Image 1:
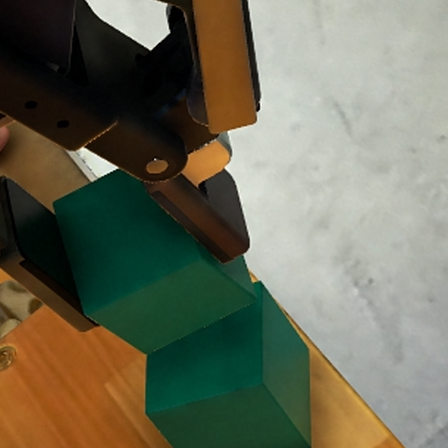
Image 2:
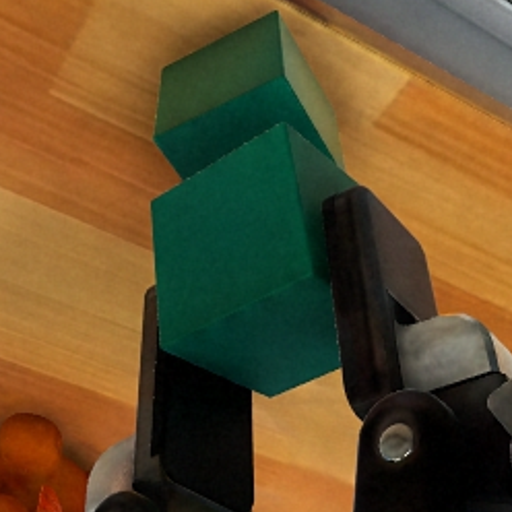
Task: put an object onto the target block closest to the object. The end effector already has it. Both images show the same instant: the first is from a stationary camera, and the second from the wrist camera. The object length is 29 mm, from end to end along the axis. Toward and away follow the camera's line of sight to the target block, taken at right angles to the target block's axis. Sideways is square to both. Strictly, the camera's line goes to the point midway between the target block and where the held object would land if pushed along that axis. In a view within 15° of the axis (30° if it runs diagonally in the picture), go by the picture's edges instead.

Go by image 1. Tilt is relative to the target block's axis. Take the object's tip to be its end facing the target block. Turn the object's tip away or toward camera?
toward
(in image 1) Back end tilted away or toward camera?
toward
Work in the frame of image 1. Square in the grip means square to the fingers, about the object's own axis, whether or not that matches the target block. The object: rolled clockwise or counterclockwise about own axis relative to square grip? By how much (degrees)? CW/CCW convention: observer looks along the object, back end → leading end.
1° counterclockwise
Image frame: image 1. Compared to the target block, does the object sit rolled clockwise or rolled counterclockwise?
Counterclockwise
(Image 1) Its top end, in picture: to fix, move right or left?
right
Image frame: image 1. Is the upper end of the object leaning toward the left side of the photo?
Yes
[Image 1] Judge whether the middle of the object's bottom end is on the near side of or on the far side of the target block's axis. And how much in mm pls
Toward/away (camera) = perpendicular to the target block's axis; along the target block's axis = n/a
2 mm to the far side
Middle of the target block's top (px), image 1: (202, 346)
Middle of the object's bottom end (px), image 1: (184, 273)
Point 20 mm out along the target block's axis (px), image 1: (165, 296)
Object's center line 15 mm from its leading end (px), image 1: (154, 250)
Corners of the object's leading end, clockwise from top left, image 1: (112, 246), (222, 190), (259, 301), (145, 356)
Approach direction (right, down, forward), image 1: [0.41, 0.57, 0.71]
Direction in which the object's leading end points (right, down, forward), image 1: [0.43, 0.32, 0.84]
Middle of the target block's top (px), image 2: (252, 164)
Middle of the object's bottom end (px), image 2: (264, 198)
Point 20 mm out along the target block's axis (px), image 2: (254, 227)
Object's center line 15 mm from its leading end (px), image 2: (276, 269)
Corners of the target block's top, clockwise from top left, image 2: (150, 139), (284, 74), (350, 187), (225, 241)
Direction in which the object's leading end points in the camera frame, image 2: [-0.11, -0.81, 0.58]
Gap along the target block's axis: 20 mm
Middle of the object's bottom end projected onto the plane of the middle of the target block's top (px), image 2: (261, 136)
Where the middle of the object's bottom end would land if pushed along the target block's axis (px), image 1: (221, 323)
